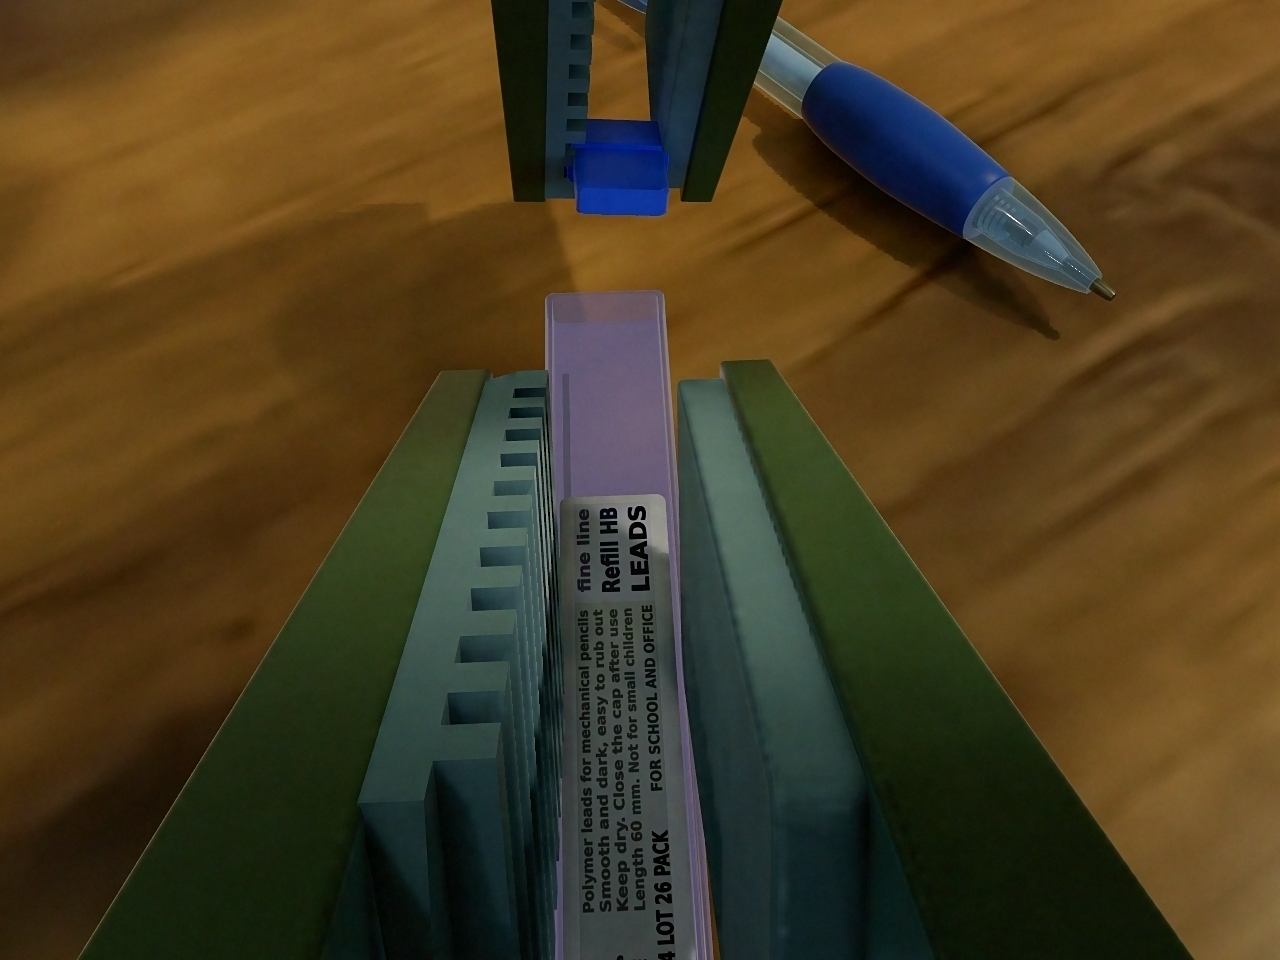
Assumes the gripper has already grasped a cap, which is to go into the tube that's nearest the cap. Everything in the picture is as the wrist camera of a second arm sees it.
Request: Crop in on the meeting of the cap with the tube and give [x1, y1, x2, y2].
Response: [470, 0, 910, 440]
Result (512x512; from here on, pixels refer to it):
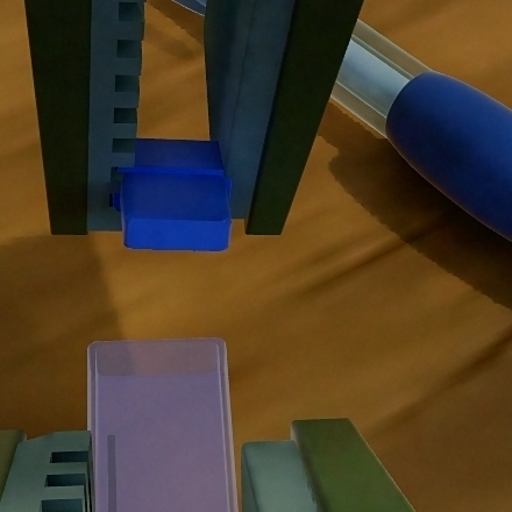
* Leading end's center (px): (177, 235)
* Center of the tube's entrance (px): (157, 359)
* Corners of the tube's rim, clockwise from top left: (94, 345), (218, 340), (218, 372), (98, 377)
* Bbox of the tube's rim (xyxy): [94, 340, 218, 377]
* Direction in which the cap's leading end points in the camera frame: [0.08, 0.71, -0.70]
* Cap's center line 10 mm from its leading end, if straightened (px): (173, 157)
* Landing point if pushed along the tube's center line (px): (185, 382)
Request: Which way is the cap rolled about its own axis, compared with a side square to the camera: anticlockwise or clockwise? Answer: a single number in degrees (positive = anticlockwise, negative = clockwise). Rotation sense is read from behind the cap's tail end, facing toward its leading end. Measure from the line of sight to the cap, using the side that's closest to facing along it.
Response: +9.9
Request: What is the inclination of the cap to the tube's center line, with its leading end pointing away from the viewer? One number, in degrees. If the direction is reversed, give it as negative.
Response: -11.3
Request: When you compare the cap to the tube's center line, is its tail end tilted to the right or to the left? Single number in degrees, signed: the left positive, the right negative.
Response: +1.9
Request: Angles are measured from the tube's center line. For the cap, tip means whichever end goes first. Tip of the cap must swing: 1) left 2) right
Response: 1
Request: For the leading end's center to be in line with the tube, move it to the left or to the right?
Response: Left
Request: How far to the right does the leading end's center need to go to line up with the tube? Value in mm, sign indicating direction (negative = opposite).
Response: -2.1
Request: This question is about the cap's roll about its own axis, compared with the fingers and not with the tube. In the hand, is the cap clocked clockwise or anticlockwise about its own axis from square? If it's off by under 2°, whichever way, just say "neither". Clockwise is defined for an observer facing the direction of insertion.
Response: neither
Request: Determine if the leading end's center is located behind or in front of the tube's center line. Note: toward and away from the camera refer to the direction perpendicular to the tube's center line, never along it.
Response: Behind
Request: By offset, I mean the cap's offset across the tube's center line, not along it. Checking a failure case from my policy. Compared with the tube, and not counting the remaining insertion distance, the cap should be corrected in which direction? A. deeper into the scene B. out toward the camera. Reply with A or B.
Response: B
